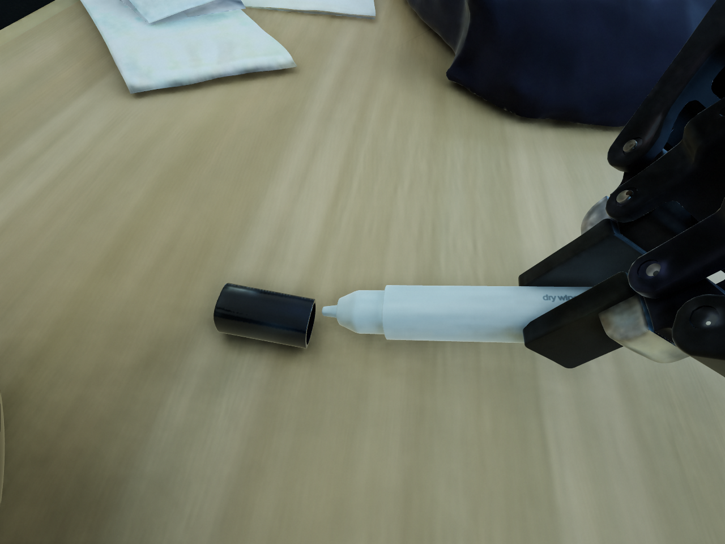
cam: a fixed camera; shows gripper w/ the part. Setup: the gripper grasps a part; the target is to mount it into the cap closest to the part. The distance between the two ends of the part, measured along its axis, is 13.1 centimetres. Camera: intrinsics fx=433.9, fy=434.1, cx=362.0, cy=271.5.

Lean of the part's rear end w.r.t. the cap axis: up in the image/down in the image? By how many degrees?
up, 8.8°
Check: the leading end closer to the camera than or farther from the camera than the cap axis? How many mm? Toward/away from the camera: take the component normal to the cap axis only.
Hard to tell from this view: somewhere between 8.0 mm closer and 6.0 mm farther. A closer look or another angle would help.
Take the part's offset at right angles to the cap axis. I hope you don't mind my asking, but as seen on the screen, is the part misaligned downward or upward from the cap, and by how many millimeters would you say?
Upward, 5.5 mm
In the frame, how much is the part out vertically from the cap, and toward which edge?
5.5 mm, toward the top edge
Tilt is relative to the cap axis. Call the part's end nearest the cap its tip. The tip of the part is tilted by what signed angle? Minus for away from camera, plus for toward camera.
-13.1°
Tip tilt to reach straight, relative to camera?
13.1° toward the camera.
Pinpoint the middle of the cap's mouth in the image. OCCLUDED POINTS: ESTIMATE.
(311, 323)
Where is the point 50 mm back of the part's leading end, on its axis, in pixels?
(455, 313)
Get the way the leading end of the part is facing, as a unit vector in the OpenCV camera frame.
[-0.97, 0.00, 0.23]
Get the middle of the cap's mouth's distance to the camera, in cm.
17.1 cm
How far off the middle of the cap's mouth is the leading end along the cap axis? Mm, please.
3.5 mm
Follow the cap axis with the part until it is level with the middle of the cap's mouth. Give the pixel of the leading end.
(312, 309)
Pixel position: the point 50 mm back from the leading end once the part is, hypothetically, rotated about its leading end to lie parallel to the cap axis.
(451, 335)
